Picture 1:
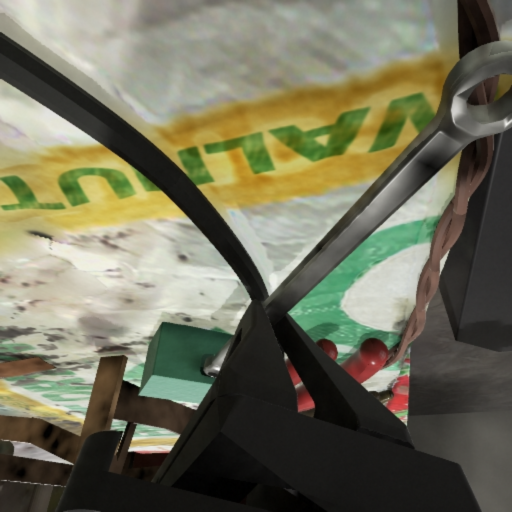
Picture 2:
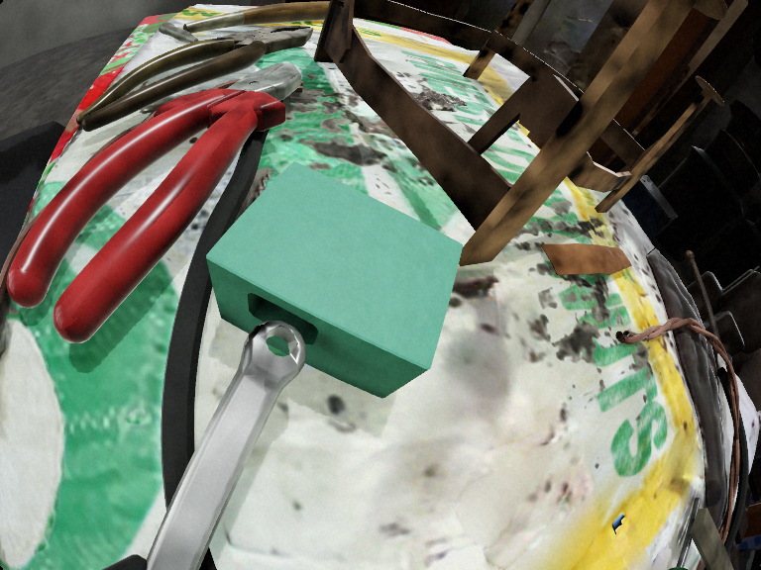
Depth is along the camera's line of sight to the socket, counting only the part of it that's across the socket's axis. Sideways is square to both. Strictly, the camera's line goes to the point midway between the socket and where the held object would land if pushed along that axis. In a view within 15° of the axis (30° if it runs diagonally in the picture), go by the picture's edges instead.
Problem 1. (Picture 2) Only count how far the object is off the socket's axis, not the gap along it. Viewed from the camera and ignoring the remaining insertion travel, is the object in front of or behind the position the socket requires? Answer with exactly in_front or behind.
in_front

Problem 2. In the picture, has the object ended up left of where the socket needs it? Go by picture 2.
No

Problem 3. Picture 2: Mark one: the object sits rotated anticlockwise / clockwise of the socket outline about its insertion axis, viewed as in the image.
clockwise
